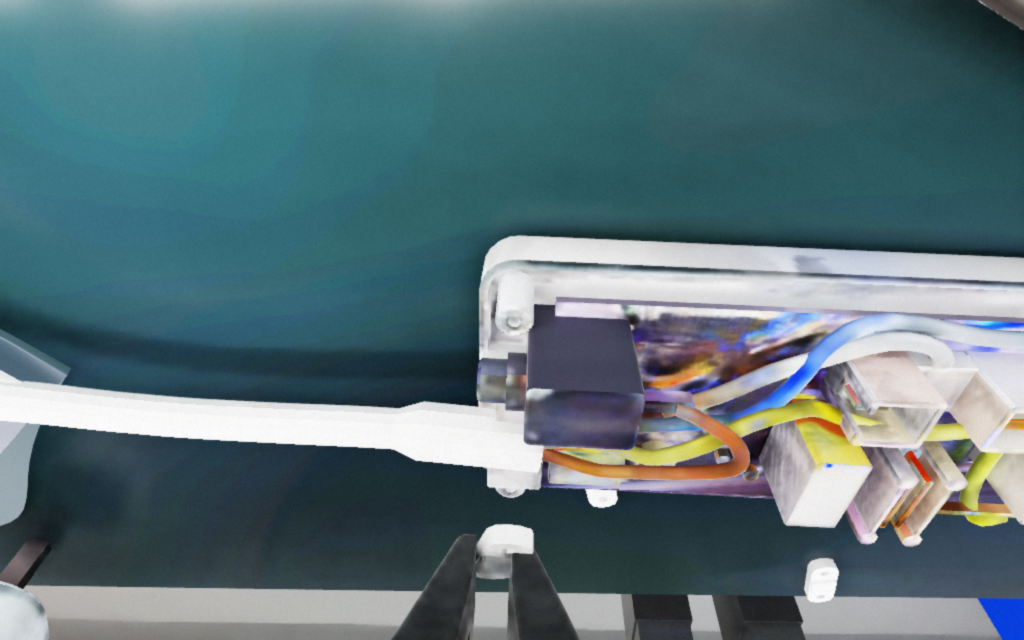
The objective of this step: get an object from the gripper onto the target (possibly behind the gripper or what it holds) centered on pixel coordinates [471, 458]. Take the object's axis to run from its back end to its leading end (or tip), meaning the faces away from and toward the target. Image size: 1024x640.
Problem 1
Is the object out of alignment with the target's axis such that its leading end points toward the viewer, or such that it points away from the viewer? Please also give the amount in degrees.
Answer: 14° toward

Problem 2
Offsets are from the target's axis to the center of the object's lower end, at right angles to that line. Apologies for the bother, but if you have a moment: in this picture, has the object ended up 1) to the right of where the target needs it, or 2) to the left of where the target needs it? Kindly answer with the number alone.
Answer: 1
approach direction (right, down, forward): [0.04, -0.60, 0.80]
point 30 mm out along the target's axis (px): [453, 612]
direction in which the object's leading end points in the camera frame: [0.03, -0.78, 0.62]

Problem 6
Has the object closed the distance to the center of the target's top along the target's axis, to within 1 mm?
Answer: no
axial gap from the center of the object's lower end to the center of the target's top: 17.6 mm
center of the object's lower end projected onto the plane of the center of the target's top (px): [504, 463]
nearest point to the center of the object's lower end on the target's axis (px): [462, 540]
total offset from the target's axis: 6.6 mm
